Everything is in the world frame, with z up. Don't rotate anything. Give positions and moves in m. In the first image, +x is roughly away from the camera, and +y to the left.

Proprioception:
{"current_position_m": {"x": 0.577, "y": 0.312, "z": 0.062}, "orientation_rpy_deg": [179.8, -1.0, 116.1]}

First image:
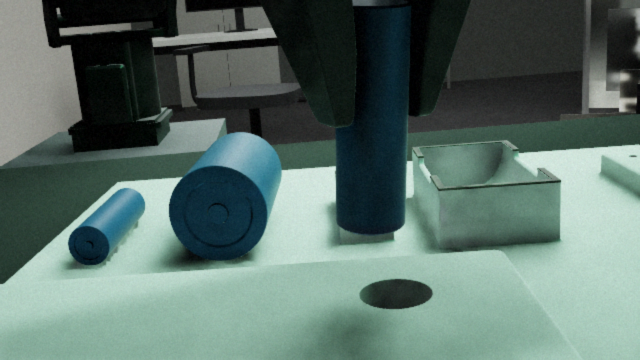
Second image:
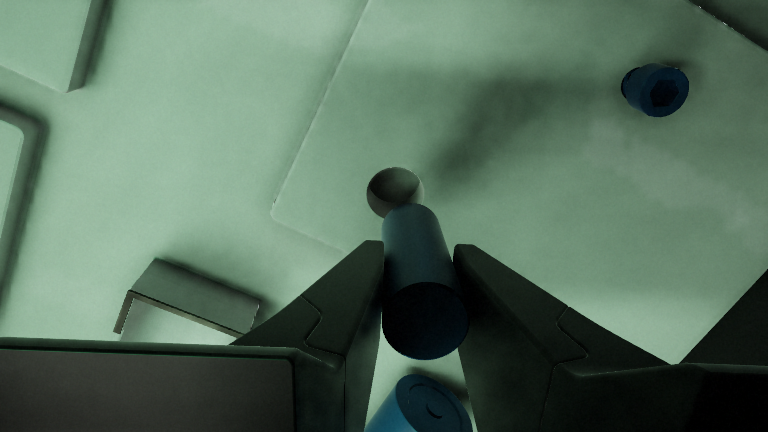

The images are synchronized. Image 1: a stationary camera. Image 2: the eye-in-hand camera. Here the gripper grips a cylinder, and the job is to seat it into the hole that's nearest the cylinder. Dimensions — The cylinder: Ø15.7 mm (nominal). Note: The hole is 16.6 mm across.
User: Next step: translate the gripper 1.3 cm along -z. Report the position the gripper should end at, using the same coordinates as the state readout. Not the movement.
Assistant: {"x": 0.577, "y": 0.312, "z": 0.049}

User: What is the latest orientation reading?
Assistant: [179.8, -1.0, 116.1]
